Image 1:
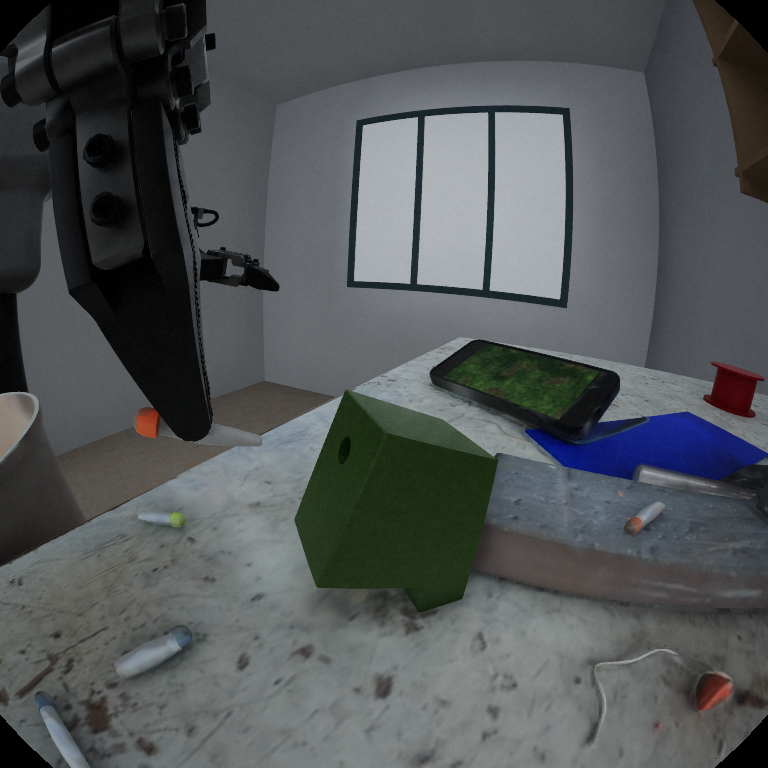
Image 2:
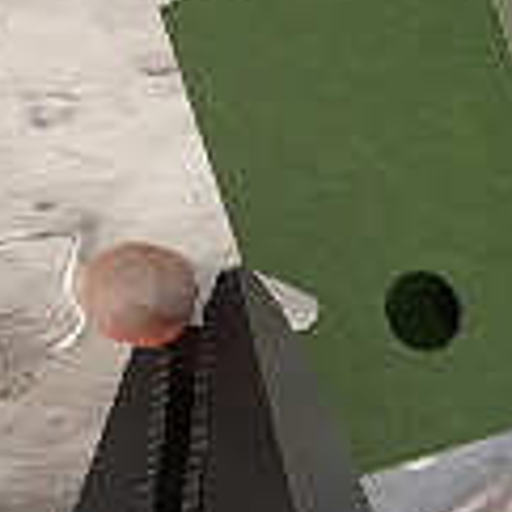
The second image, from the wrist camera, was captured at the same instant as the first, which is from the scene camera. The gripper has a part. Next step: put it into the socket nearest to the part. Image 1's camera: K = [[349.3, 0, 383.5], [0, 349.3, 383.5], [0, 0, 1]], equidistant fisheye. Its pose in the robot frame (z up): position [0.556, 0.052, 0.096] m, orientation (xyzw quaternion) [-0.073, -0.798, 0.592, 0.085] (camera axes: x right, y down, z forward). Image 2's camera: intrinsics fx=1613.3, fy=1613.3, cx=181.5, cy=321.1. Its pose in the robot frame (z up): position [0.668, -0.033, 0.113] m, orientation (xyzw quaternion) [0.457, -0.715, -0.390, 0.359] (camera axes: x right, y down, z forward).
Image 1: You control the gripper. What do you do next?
Tilt the part's tail end 6° toward the top of the picture, pivoting on its leading end. Shift the part 2.4 mm toward the top of the picture and 2.2 mm further from the camera. Then guide it straight in.
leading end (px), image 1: [261, 441]
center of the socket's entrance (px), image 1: [344, 450]
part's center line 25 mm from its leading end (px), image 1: [145, 422]
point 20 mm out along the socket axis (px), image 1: [263, 430]
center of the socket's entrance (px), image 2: [422, 311]
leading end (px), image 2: [301, 314]
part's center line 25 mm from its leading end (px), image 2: [134, 284]
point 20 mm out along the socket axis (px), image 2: [346, 318]
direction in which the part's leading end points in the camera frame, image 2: [0.45, 0.06, 0.89]
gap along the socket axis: 20.3 mm
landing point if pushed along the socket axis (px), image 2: [384, 307]
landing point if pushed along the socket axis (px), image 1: [346, 461]
